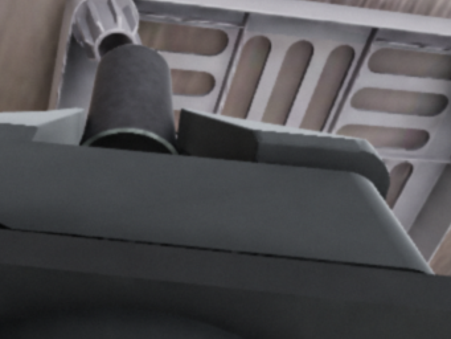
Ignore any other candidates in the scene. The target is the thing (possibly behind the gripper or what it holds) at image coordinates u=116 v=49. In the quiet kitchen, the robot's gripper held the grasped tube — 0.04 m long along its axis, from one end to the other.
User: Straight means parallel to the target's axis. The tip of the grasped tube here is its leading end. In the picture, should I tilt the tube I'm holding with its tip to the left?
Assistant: Yes
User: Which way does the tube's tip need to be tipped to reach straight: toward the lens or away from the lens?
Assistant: Away from the lens, by 4°.
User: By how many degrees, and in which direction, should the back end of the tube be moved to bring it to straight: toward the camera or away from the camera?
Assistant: 4°, toward the camera
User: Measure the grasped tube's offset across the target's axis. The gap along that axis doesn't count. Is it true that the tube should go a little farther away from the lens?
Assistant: No
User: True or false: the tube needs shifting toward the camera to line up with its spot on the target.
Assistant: True
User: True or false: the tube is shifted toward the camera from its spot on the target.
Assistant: False
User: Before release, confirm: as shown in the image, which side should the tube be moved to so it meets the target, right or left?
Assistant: Left
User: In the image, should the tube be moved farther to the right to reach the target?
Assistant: No
